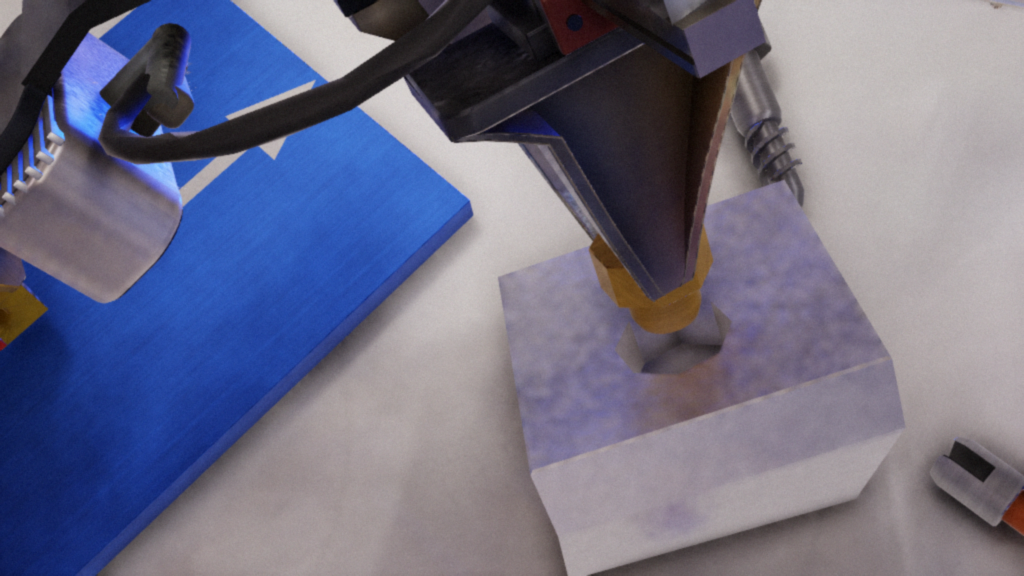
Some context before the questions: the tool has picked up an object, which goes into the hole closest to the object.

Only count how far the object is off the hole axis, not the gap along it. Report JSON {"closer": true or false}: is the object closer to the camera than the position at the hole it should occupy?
{"closer": false}

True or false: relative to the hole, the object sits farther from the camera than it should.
True
